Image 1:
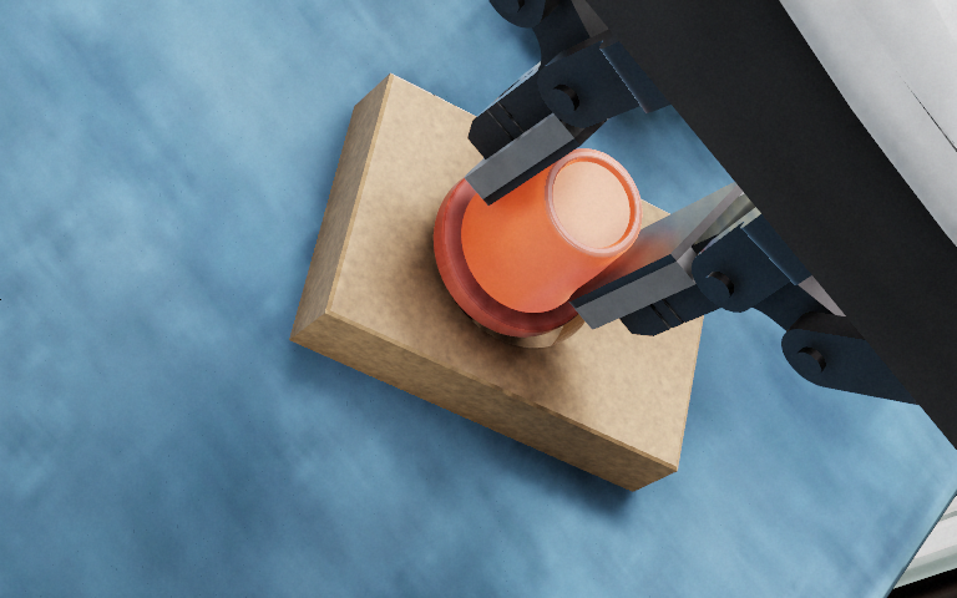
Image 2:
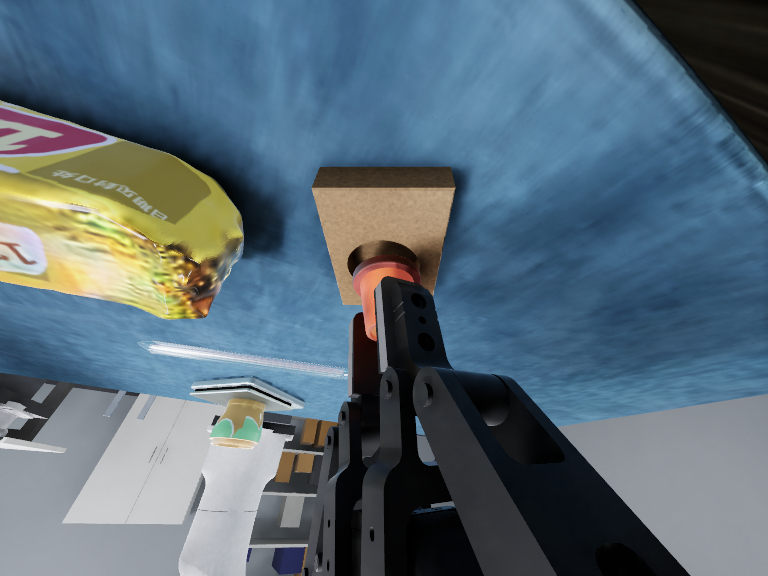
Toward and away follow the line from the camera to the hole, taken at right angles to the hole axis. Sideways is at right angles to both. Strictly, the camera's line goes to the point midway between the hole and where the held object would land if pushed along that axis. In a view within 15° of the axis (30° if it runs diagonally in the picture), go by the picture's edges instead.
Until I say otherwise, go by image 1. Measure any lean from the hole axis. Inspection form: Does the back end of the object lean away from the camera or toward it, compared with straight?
The back end leans 4.6° toward the camera.

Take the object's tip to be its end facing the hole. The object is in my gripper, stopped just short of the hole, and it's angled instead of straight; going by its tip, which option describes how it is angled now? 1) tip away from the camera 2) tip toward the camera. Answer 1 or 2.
1

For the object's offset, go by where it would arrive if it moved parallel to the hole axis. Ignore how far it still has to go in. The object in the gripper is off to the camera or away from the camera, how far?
To the camera, 3 mm.

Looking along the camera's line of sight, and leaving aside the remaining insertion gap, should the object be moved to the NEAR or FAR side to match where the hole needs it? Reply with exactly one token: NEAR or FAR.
FAR

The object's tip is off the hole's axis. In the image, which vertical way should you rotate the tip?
Down

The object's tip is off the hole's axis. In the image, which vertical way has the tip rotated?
Up

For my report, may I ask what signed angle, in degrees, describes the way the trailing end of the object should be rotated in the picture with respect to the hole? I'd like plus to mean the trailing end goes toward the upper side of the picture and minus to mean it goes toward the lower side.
+2.1°
